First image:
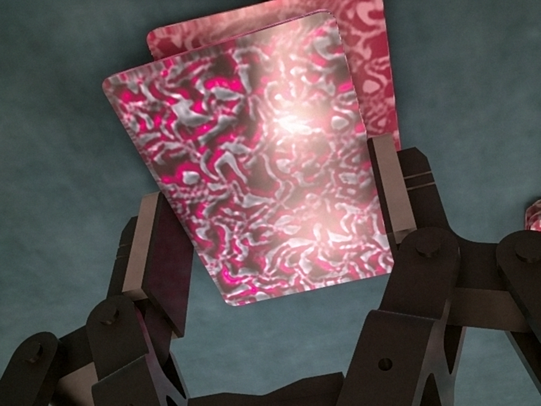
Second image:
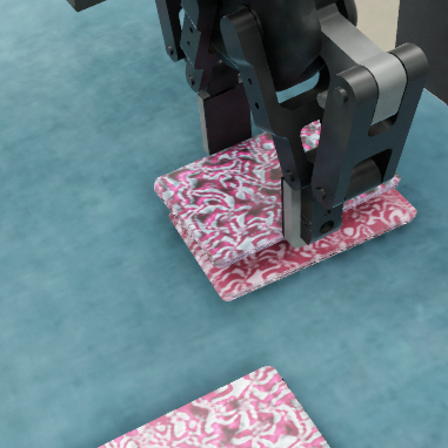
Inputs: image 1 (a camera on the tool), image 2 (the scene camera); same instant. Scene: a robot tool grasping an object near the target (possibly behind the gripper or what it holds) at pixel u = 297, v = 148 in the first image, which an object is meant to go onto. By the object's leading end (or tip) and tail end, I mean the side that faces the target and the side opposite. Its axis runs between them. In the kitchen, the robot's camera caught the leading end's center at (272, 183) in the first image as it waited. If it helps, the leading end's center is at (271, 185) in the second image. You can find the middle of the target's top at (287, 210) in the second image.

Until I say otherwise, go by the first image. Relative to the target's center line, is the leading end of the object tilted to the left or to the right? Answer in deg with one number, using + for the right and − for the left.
+1
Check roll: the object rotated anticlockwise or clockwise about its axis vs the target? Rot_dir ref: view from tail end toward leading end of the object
Anticlockwise
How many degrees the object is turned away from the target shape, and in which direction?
4° counterclockwise
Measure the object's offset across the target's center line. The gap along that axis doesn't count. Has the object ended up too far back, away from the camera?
Yes
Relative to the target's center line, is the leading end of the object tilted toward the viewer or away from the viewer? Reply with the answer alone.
Away
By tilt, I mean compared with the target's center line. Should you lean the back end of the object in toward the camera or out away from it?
away
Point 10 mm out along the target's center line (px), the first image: (299, 171)
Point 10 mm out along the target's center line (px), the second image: (286, 194)
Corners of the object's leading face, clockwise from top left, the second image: (151, 186), (317, 114), (402, 184), (217, 270)
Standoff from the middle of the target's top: 10 mm
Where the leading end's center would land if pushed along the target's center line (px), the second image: (272, 200)
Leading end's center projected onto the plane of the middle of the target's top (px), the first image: (271, 160)
